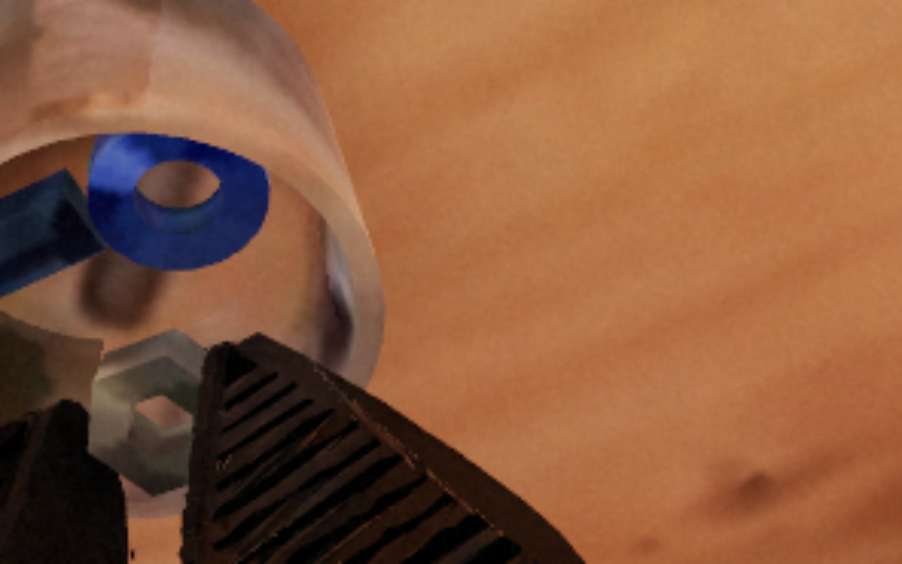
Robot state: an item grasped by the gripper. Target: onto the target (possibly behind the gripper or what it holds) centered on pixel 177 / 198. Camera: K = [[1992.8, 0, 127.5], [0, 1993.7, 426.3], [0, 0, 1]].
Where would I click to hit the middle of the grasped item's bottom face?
(169, 398)
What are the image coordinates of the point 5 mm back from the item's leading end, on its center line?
(159, 427)
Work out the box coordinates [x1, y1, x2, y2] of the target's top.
[87, 121, 270, 271]
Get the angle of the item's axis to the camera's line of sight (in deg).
29°
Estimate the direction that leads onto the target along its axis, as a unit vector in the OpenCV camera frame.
[0.02, -0.68, 0.74]
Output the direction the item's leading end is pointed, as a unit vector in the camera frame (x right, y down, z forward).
[0.17, -0.48, 0.86]
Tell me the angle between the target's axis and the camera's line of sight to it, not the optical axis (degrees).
36°
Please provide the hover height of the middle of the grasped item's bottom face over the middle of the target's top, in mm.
18.9 mm
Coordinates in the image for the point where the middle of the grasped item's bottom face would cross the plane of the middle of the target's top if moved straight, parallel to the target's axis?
(170, 257)
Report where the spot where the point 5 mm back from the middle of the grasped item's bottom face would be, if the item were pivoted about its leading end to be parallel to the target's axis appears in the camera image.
(168, 440)
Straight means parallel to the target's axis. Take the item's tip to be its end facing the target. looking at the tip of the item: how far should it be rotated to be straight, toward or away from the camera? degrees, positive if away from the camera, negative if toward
-14°
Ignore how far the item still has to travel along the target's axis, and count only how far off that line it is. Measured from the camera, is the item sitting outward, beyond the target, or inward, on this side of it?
Outward
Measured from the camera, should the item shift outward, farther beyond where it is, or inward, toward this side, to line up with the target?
Inward
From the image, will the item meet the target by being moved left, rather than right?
No
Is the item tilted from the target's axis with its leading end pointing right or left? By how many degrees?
Right, 9°
